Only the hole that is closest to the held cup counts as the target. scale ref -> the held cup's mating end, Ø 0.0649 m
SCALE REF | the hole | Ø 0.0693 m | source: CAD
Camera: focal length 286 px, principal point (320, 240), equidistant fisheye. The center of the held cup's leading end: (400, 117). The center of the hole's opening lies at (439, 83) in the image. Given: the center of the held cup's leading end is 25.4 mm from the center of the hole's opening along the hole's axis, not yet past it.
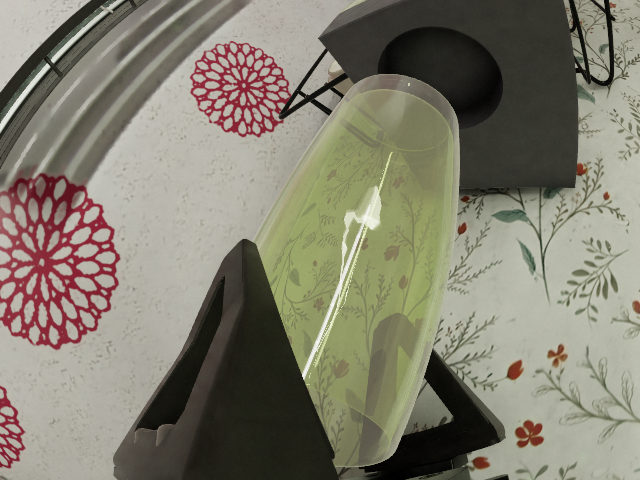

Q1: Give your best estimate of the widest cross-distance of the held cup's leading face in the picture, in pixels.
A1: 116
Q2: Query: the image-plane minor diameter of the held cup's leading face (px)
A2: 76
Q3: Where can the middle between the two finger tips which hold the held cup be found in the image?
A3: (330, 297)
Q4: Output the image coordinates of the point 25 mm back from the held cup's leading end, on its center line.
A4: (389, 155)
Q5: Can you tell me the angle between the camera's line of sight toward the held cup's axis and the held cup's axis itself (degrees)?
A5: 48
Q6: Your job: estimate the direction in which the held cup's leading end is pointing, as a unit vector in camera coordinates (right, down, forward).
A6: [0.35, -0.90, 0.24]
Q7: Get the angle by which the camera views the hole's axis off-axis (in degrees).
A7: 35
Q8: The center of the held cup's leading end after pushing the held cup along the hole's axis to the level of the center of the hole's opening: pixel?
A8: (408, 89)
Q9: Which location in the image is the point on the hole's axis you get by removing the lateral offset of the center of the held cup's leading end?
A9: (434, 112)
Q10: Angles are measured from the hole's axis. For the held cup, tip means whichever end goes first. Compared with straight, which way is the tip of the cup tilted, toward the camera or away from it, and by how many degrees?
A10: Toward the camera, 4°
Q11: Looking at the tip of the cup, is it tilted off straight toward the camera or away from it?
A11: Toward
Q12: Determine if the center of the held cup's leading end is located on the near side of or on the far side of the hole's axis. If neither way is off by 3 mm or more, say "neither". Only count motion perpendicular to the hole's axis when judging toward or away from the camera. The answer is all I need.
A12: far side
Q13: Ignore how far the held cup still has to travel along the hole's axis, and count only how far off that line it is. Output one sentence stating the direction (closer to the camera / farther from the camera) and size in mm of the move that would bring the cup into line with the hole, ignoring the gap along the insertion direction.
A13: Move it 10 mm closer to the camera.
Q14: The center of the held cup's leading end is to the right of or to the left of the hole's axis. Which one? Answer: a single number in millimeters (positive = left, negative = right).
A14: 16
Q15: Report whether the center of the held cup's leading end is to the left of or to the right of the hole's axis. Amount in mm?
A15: 16 mm left
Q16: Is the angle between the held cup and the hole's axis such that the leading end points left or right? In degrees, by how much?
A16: 0 deg
